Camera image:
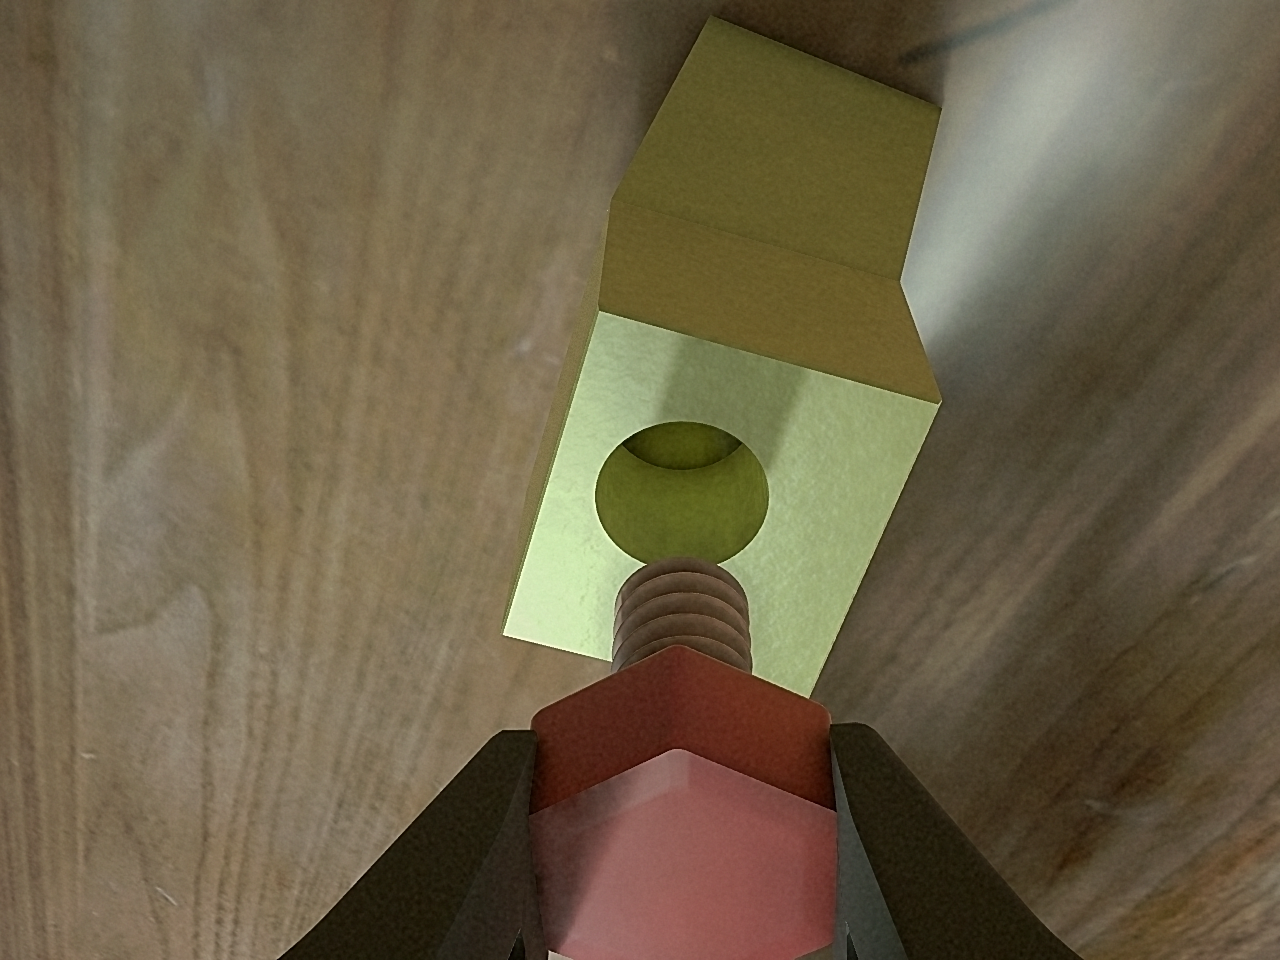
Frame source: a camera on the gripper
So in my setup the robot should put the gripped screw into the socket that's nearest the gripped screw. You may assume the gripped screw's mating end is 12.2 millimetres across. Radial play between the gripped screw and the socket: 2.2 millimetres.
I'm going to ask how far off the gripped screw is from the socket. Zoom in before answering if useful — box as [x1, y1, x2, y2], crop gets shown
[320, 230, 1050, 960]
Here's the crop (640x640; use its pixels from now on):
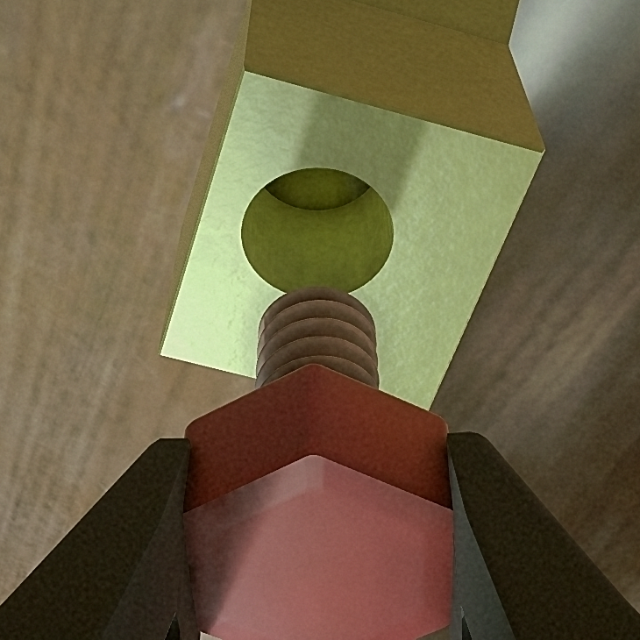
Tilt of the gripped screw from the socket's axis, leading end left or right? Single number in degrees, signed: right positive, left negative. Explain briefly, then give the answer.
Leading end at (316, 329)
30 mm back along its center line: (318, 543)
If it were straight, that would be at (317, 537)
The difference has a component of 0.6 px right
At about 12.01 px/mm, that's 0.6 / 12.01 = 0.0 mm
Its tail end leans asin(0.0 / 30) = 0° that way
Answer: 0
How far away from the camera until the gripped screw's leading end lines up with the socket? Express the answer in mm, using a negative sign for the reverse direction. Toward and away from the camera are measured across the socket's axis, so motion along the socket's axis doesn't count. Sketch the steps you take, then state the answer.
Leading end at (316, 329), socket at (317, 235)
Gap along the axis ≈ 9.8 mm
Pushed straight in, it lands at (316, 278)
Its miss has a component of 42.9 px away from the camera
Scale that way ≈ 7.73 px/mm
Offset = 42.9 / 7.73 = 5.5 mm
Answer: -5.5
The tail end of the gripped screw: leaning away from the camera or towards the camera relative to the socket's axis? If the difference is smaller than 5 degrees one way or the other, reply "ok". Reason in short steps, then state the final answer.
If it were straight, the gripped screw would be seen about 35° from end-on
It's seen about 36° from end-on
Its tail end leans 36 - 35 = 1° away from the camera, so its leading end points towards the camera
Answer: ok
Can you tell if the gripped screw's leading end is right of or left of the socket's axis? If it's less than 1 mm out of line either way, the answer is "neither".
neither
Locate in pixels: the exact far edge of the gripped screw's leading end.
(317, 375)
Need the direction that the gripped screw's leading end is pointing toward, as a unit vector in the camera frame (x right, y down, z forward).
[0.02, -0.52, 0.85]
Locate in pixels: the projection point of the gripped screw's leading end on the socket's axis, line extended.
(317, 284)
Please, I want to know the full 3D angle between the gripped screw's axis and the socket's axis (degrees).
1
